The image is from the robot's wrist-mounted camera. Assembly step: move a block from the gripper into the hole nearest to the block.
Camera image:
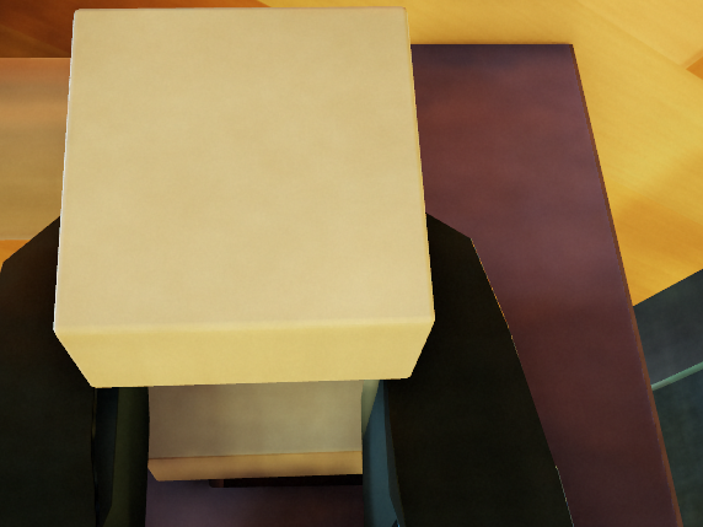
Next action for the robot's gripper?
Tilt the block's rear end 10 degrees away from the camera, pivoting on its leading end. Move the block 7.6 mm right. Then push it straight in.
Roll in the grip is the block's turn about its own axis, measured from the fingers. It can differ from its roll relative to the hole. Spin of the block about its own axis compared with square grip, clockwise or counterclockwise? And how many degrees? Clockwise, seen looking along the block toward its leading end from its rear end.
Counterclockwise, 1 degree
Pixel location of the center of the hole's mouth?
(314, 385)
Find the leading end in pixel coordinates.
(260, 373)
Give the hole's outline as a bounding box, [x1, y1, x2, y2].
[208, 295, 424, 487]
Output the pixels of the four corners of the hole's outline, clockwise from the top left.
(216, 297), (408, 295), (424, 484), (208, 487)
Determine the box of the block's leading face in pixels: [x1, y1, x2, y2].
[156, 274, 368, 482]
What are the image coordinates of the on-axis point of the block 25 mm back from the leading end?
(256, 312)
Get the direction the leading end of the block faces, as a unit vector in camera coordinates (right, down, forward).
[-0.04, 0.36, 0.93]
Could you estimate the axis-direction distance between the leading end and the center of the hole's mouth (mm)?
4.3 mm
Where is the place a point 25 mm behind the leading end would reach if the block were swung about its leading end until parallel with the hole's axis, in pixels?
(252, 277)
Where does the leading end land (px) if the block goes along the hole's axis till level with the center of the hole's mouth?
(261, 387)
